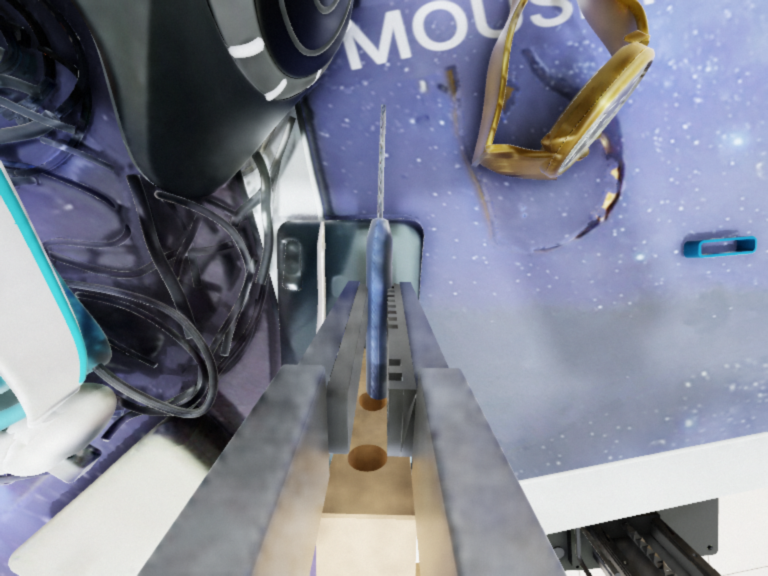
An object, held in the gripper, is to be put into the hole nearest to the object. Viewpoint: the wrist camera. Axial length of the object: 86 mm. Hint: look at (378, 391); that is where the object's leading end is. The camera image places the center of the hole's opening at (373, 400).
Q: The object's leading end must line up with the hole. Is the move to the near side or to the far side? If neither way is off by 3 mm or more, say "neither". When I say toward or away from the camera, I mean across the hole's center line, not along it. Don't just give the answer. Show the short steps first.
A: Leading end at (378, 391), hole at (373, 400)
Gap along the axis ≈ 5.6 mm
Pushed straight in, it lands at (378, 407)
Its miss has a component of 7.0 px to the near side
Scale that way ≈ 1.49 px/mm
Offset = 7.0 / 1.49 = 4.7 mm
Final answer: Far side
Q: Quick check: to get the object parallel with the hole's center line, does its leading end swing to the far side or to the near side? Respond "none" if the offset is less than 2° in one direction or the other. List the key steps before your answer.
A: If it were straight, the object would be seen about 65° from end-on
It's seen about 61° from end-on
Its tail end leans 65 - 61 = 4° to the near side, so its leading end points to the far side
Final answer: Near side
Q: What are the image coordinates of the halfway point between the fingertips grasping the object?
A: (379, 300)
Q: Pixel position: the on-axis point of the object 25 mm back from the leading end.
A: (379, 316)
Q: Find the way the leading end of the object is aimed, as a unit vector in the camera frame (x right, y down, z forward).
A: [-0.01, 0.99, 0.17]
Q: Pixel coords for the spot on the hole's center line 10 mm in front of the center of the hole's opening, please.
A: (373, 372)
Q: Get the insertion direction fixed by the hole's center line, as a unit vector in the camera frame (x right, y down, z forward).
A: [-0.02, 0.99, 0.11]
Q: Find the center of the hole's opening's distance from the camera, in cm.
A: 10.8 cm
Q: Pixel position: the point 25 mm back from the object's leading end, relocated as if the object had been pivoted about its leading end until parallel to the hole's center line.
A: (379, 315)
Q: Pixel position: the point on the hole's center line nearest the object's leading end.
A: (373, 384)
